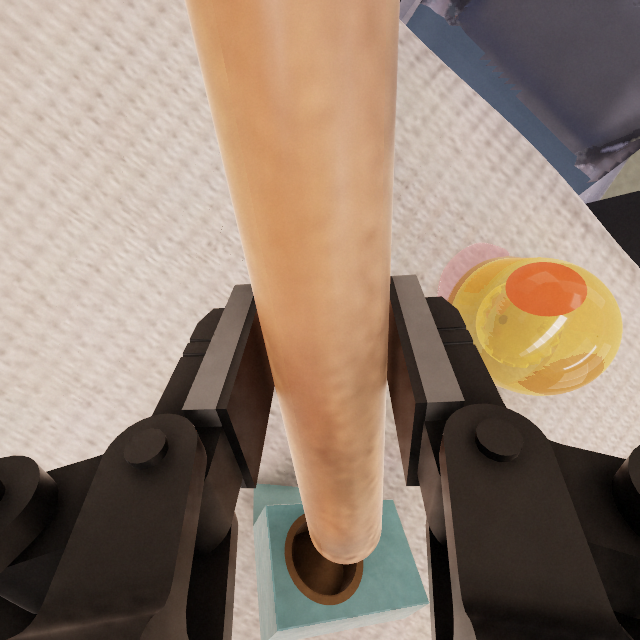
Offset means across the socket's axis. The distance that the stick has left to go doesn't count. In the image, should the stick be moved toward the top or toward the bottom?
Bottom

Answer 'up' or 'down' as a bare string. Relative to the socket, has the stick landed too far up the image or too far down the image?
up

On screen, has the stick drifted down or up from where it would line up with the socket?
Up

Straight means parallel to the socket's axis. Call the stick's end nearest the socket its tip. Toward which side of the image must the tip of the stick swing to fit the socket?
Left

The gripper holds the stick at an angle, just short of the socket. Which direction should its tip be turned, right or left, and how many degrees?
Left, 26 degrees
